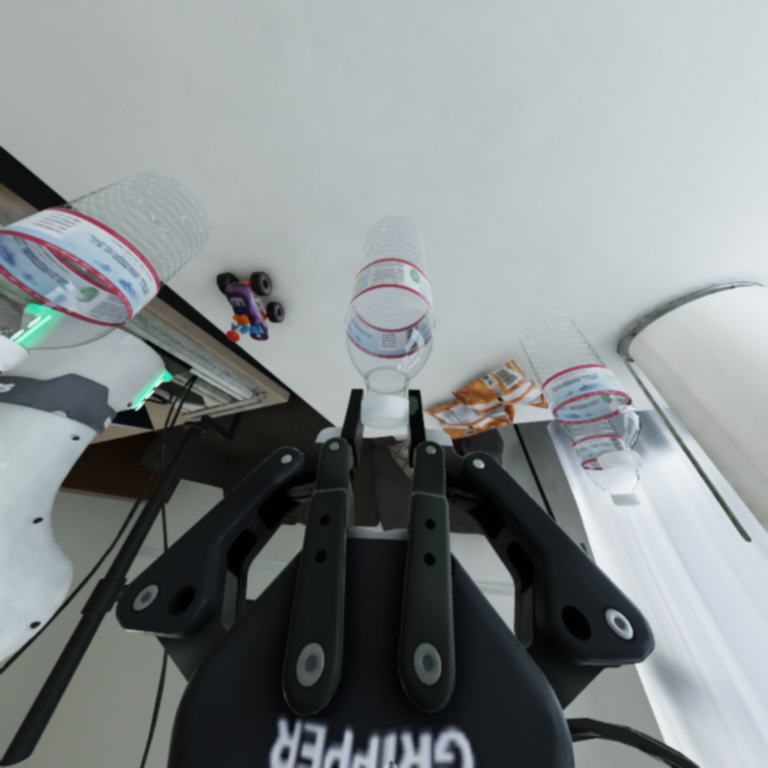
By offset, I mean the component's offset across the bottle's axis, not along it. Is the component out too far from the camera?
Yes
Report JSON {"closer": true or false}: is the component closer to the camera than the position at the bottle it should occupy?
{"closer": false}
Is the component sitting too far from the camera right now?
Yes
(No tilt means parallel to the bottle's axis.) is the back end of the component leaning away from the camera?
yes
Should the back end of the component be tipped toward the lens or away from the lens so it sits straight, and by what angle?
Toward the lens, 11°
